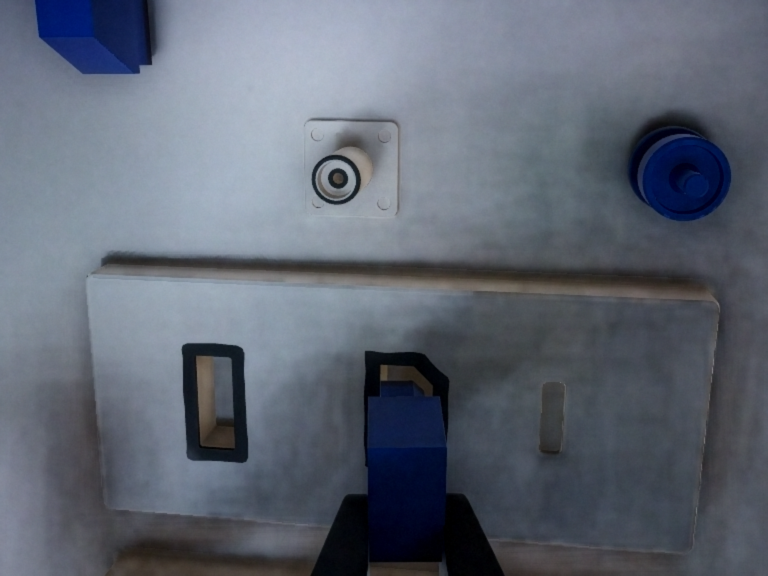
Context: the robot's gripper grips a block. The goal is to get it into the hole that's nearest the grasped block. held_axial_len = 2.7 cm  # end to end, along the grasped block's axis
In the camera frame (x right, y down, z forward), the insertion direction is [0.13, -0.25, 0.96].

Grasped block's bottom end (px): [401, 421]
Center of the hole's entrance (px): [405, 412]
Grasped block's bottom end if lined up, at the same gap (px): [403, 420]
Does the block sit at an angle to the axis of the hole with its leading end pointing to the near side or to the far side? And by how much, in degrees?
3.6° to the near side
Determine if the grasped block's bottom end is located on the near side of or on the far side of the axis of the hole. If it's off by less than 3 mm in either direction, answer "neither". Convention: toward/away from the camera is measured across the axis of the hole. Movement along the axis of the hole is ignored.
neither
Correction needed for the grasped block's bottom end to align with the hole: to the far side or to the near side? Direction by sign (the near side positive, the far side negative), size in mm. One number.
0.2
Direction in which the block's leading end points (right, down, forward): [-0.01, -0.35, 0.94]
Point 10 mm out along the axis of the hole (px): [399, 434]
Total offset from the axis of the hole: 0.3 mm
